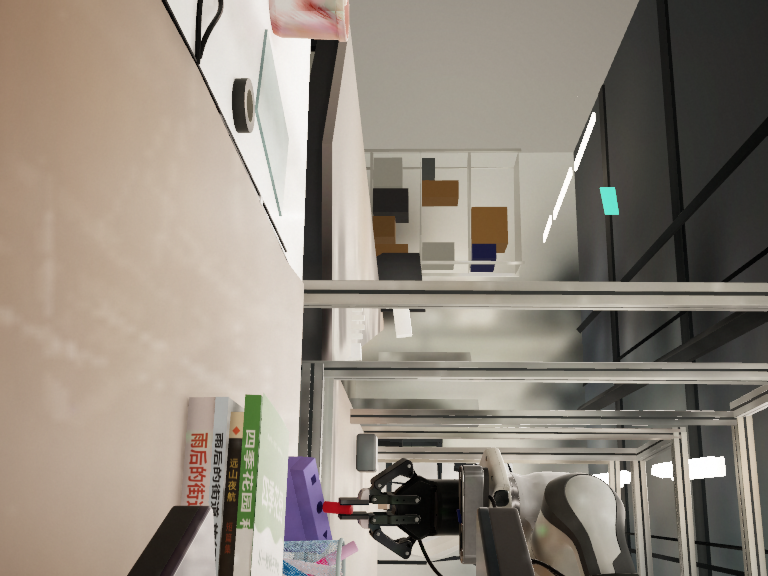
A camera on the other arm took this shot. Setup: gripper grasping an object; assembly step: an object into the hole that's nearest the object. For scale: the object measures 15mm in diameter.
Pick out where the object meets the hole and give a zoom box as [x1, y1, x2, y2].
[290, 440, 390, 540]
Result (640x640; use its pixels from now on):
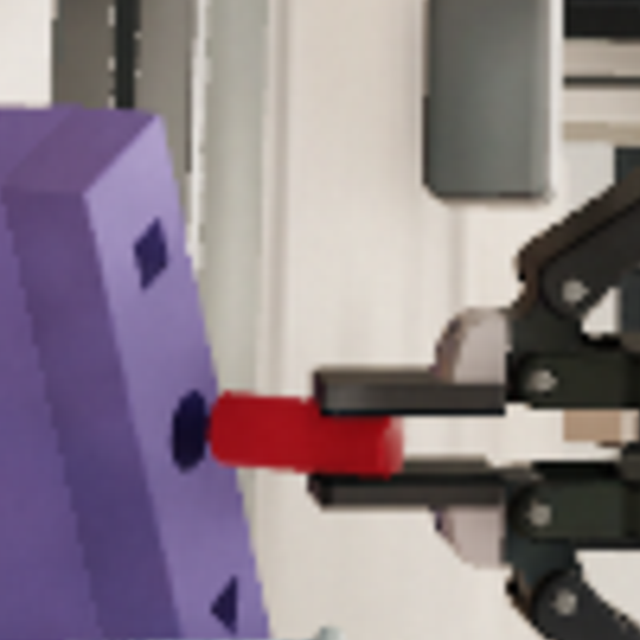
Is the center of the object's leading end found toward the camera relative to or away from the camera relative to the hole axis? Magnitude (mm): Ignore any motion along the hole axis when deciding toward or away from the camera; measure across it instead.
Hard to tell from this view: somewhere between 6.0 mm toward and 6.0 mm away. A closer look or another angle would help.
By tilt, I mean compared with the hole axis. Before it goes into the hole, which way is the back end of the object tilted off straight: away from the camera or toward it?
The back end is tilted 7° away from the camera.
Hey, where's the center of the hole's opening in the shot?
x=190, y=431
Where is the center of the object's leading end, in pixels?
x=218, y=427
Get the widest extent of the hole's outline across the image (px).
81
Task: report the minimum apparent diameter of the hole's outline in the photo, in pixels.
38
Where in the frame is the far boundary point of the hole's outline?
x=209, y=433
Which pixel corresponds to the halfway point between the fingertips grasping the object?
x=319, y=438
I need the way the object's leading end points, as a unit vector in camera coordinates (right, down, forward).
[-0.95, 0.00, 0.32]
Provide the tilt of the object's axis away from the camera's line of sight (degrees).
68
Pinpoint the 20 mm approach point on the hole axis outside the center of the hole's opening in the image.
x=273, y=441
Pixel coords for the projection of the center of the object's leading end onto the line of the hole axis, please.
x=213, y=434
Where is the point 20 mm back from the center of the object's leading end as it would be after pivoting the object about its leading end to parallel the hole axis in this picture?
x=302, y=437
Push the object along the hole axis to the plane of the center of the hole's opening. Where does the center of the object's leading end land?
x=195, y=424
